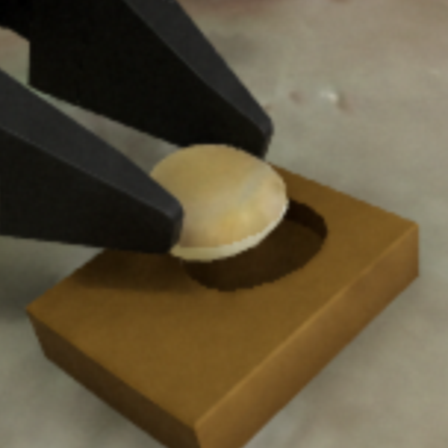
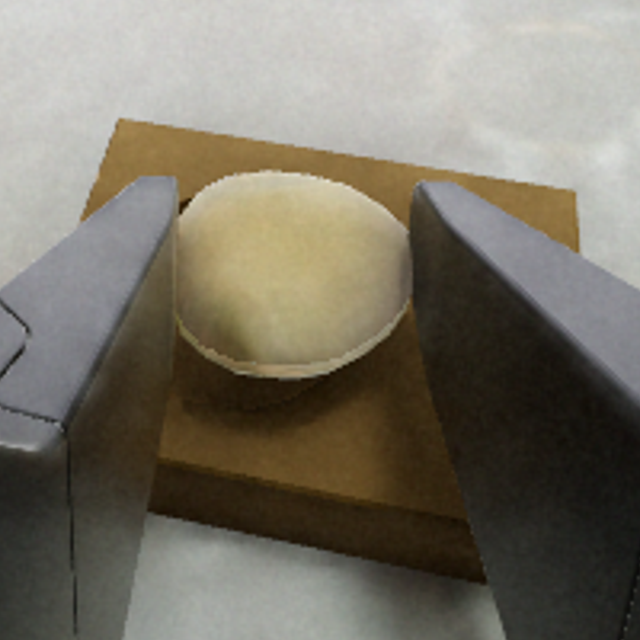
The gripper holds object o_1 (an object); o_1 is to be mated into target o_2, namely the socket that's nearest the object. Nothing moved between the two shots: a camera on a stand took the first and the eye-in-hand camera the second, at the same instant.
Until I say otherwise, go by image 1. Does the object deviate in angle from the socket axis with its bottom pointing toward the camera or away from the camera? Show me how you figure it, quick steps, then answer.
If it were straight, the object would be seen about 55° from end-on
It's seen about 50° from end-on
Its back end leans 55 - 50 = 5° toward the camera, so its bottom points away from the camera
Answer: Away

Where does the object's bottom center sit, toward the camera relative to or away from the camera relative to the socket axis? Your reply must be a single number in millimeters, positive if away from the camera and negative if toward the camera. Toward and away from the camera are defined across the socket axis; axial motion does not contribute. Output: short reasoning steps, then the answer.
Image 1: bottom at [212, 217], socket at [248, 237]
Image 2: bottom at [285, 293], socket at [245, 292]
Let g be the gap along the axis, d the offset away from image 1's camera, and s the offset to the right in image 1
s ≈ -6.1 mm
In image 1 it looks 4.8 mm out along the axis: 0.8 g + 0.6 d + 0.01 s = 4.8
In image 2 it looks 0.2 mm out along the axis: 0.56 g - 0.57 d + 0.6 s = 0.2
Solving: g = 6.4 mm, d = -0.5 mm
Answer: -0.5

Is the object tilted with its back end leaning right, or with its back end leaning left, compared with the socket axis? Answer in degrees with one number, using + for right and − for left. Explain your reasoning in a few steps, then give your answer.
Bottom at [212, 217]
10 mm back along its center line: [211, 175]
If it were straight, that would be at [204, 173]
The difference has a component of 6.0 px right
At about 5.4 px/mm, that's 6.0 / 5.4 = 1.1 mm
Its back end leans asin(1.1 / 10) = 6° that way, so its bottom points left
Answer: 6
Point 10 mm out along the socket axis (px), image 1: [241, 195]
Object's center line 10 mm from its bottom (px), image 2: [291, 229]
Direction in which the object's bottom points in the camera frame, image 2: [-0.01, 0.80, 0.60]
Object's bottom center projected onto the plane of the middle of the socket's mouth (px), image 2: [281, 324]
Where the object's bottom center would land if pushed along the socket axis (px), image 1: [217, 244]
